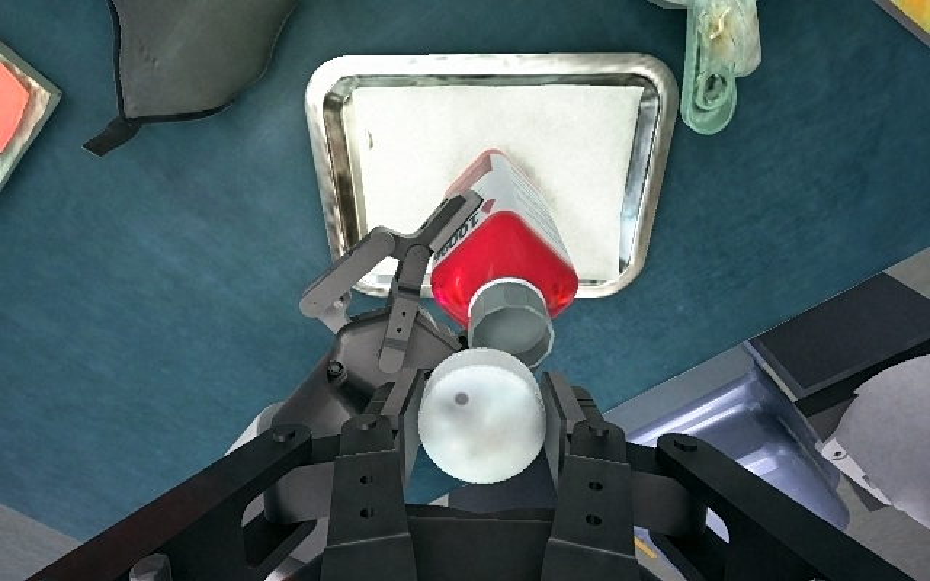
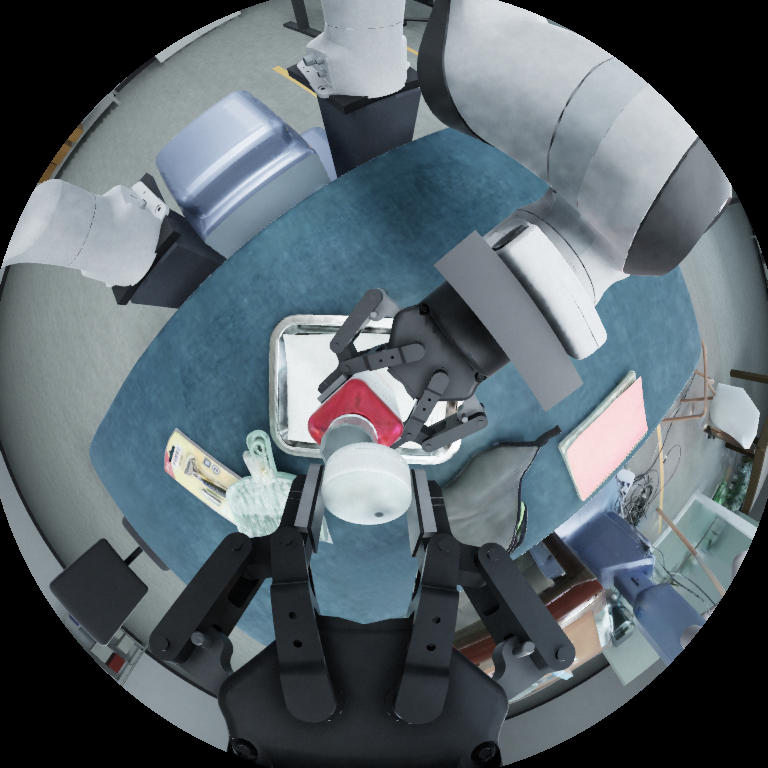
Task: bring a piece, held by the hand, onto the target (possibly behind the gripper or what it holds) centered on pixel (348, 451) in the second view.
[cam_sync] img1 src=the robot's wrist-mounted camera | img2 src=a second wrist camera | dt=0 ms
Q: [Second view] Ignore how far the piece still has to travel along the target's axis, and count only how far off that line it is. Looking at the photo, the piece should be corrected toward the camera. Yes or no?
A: No

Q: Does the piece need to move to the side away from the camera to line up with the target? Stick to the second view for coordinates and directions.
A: Yes

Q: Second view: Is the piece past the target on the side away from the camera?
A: No

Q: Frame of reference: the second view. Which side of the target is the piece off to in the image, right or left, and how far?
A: Right, 12 mm

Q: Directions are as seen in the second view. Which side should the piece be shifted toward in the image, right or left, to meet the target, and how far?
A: Left, 12 mm

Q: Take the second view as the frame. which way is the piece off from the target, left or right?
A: right

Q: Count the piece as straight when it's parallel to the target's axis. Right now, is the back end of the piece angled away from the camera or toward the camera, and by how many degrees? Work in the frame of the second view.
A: Away from the camera, 20 degrees
